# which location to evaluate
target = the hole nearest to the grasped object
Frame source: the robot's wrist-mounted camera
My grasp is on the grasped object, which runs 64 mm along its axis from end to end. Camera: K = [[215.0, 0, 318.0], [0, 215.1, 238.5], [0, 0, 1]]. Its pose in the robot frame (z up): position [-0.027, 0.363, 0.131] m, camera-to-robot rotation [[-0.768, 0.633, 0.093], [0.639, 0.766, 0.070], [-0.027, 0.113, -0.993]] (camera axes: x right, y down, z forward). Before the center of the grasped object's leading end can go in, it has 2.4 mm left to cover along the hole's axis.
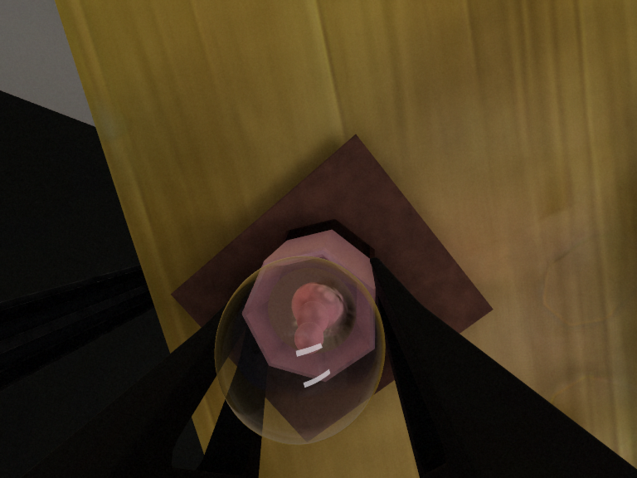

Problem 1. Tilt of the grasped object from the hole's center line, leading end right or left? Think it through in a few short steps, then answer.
Leading end at (321, 281)
50 mm back along its center line: (298, 344)
If it were straight, that would be at (318, 346)
The difference has a component of 20.2 px left
At about 4.24 px/mm, that's 20.2 / 4.24 = 4.8 mm
Its tail end leans asin(4.8 / 50) = 6° that way, so its leading end points right
Final answer: Right
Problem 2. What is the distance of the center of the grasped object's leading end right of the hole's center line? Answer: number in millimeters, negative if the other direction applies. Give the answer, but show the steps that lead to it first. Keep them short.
Leading end at (321, 281), hole at (322, 274)
Gap along the axis ≈ 2.4 mm
Pushed straight in, it lands at (321, 279)
Its miss has a component of 1.6 px left
Scale that way ≈ 2.1 px/mm
Offset = 1.6 / 2.1 = 0.8 mm
Final answer: -0.8
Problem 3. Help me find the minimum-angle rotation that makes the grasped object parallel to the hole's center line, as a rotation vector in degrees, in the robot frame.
[-4, -4, 0]
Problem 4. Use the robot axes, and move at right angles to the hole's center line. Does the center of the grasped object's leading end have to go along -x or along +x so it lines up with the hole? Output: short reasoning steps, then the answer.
Move right ≈ 0.7 mm, along [-0.75, 0.66, 0.00]
Move farther from the camera ≈ -2.4 mm, along [0.66, 0.75, 0.00]
x: 0.7 × -0.75 + -2.4 × 0.66 = -2.1 mm
Final answer: -x
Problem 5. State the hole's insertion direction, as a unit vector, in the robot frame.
[0.00, 0.00, -1.00]
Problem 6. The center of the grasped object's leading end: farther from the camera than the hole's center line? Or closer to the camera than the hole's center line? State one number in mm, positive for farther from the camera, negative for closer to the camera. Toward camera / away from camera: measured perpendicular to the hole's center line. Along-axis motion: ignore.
2.4
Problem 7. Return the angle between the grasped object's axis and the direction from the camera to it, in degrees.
18°
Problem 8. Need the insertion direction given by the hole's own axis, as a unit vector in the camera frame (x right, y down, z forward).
[0.03, -0.11, 0.99]
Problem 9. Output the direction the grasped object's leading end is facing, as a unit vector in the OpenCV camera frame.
[0.12, -0.11, 0.99]
